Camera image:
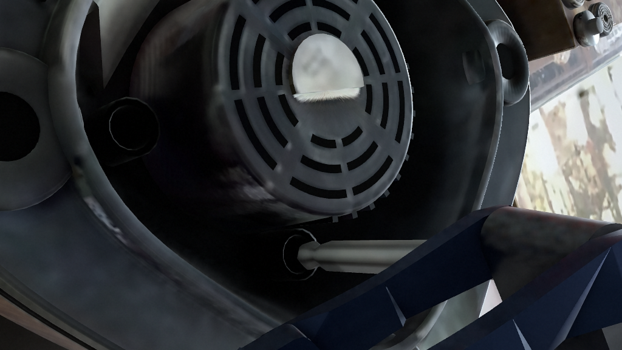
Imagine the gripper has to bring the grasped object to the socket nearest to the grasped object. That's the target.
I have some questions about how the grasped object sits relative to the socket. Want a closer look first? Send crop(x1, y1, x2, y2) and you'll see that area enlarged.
crop(250, 200, 390, 340)
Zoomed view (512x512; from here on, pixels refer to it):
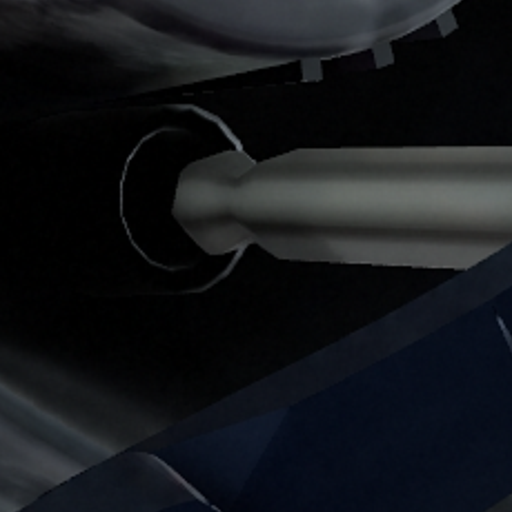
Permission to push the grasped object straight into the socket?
No. Tilt the grasped object's back end 3 deg up in the image and 5 deg away from the camera, pivoting on its leading end. Then slide it straight in.
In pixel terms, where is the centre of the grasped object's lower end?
[198, 201]
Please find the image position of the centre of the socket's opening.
[182, 198]
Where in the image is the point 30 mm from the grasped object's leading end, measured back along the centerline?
[380, 206]
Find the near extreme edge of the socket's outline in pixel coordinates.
[123, 201]
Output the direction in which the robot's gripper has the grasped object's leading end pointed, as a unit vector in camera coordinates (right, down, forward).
[-0.57, 0.08, 0.81]
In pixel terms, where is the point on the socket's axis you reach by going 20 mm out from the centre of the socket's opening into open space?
[309, 191]
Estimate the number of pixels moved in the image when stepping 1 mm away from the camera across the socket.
7.5
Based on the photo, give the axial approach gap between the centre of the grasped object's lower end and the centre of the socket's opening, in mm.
3 mm
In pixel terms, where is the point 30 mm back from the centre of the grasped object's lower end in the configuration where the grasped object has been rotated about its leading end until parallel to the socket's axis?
[399, 190]
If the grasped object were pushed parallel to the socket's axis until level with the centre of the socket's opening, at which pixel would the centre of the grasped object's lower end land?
[180, 202]
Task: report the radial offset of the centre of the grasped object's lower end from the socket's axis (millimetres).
0 mm
